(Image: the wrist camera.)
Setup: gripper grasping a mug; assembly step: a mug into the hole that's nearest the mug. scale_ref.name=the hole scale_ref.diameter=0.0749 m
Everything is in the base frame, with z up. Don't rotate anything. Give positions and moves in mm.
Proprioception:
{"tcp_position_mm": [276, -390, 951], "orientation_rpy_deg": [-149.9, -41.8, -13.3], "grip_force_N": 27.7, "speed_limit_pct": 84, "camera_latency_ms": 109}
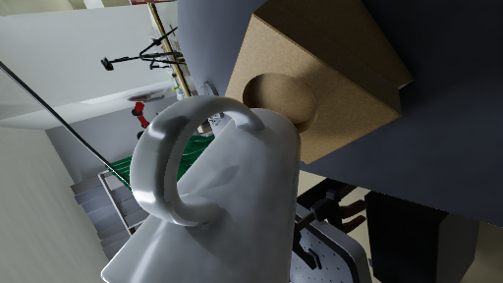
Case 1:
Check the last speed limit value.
84%
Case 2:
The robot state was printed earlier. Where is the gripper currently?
[276, -390, 951]
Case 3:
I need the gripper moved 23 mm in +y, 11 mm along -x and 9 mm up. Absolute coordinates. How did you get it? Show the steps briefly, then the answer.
Now at [276, -390, 951]
Move by [-11, 23, 9]
x: 276 - 11 = 265
y: -390 + 23 = -367
z: 951 + 9 = 960
Answer: [265, -367, 960]
